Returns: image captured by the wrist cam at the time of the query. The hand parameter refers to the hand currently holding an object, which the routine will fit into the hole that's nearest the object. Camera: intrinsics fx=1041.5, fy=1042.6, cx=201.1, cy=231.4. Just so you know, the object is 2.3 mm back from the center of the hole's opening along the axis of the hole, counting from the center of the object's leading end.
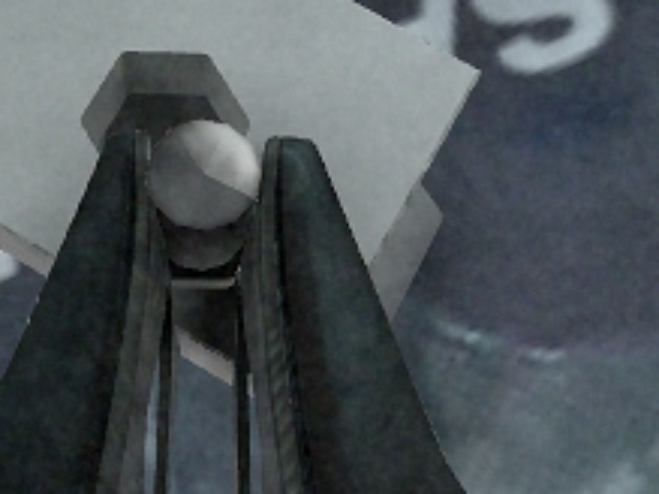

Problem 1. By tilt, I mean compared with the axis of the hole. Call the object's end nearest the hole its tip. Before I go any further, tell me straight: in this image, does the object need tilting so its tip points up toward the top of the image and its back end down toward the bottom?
Yes
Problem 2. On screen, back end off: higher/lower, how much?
Higher, 2°
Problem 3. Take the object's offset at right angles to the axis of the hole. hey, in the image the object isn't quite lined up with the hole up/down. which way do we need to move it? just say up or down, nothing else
up
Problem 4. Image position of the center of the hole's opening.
[165, 122]
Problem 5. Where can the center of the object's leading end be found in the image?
[199, 236]
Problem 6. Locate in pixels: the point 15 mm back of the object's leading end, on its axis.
[203, 201]
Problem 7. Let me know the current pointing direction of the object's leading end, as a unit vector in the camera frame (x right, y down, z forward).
[-0.02, 0.20, 0.98]
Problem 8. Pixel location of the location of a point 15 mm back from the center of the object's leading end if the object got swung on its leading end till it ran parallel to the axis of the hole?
[201, 206]
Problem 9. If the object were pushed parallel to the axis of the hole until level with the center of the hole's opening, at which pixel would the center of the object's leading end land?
[198, 240]
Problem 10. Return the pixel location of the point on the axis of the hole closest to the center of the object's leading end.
[165, 116]
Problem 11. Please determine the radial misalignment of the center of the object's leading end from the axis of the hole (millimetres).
12.7
